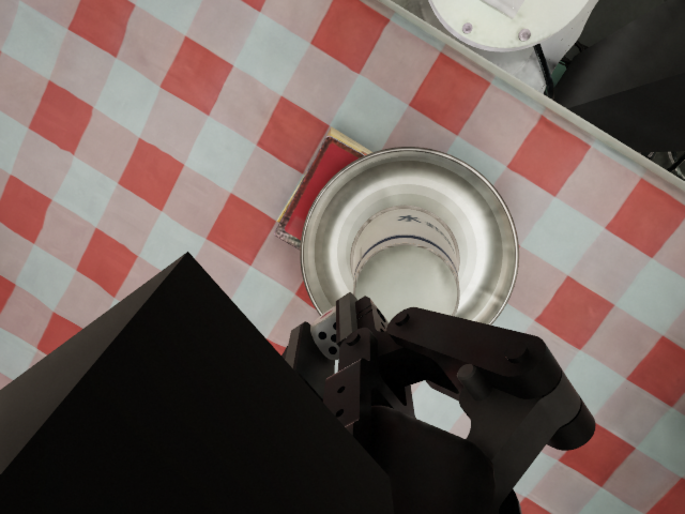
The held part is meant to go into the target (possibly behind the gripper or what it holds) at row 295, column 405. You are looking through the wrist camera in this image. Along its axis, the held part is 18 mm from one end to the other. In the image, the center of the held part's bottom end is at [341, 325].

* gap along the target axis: 30.9 mm
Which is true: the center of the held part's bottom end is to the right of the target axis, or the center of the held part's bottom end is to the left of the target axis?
left
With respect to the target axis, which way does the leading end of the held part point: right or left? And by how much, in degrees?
1.6 degrees right
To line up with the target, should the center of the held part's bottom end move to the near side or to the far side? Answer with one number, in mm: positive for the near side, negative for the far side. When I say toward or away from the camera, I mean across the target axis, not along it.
9.6
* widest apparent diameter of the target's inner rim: 102 px
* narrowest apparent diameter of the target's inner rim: 98 px
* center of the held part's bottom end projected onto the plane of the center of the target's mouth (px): [348, 304]
